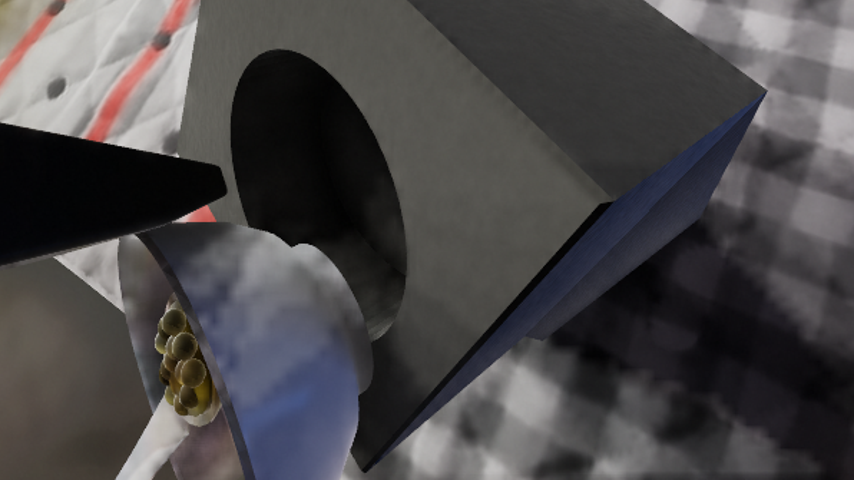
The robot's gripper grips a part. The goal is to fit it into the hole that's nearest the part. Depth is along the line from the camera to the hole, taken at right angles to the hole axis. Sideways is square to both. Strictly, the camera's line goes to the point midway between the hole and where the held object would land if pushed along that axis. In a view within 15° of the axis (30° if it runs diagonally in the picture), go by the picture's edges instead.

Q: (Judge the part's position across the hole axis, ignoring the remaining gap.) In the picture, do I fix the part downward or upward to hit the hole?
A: Fix it upward in the picture.

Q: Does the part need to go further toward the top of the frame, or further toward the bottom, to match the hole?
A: Further toward the top

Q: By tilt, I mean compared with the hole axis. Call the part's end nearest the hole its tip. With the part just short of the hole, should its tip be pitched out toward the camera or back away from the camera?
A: Back away from the camera
